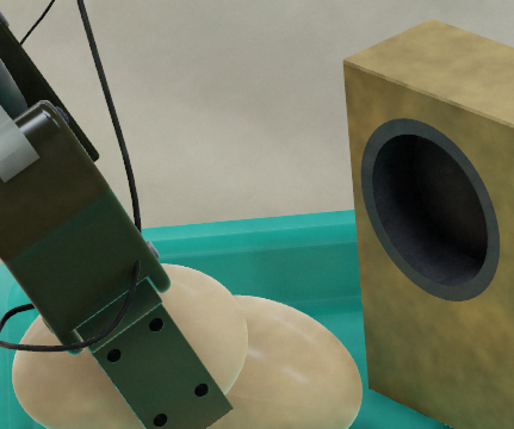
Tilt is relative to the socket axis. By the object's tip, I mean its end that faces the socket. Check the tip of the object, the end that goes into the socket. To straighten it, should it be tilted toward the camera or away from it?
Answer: Away from it
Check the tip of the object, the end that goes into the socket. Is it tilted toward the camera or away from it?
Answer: Toward the camera
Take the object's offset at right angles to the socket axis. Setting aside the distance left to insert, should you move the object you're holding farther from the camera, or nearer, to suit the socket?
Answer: Nearer
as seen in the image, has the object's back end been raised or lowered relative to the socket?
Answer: it's been raised.
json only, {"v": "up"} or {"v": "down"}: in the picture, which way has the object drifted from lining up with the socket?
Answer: {"v": "down"}
